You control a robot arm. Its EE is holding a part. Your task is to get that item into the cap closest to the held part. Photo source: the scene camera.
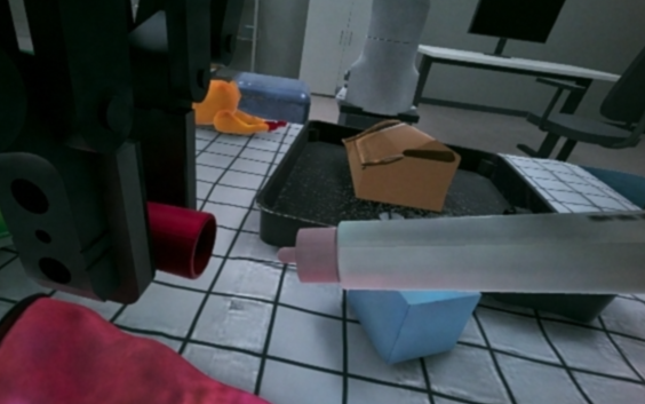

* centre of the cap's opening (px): (205, 246)
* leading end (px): (277, 255)
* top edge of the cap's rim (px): (212, 218)
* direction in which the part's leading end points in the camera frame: [-0.96, 0.07, 0.27]
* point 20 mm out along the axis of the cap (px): (284, 264)
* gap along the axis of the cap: 0.0177 m
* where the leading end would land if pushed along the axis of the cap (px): (207, 239)
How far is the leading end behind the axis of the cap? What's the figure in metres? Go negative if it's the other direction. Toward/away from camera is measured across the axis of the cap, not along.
0.0005
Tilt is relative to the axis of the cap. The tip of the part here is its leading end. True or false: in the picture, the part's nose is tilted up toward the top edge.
False
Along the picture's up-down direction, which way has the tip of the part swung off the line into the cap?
Downward
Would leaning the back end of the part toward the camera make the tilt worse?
Yes
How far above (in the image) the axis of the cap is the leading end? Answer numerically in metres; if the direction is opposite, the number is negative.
0.0017
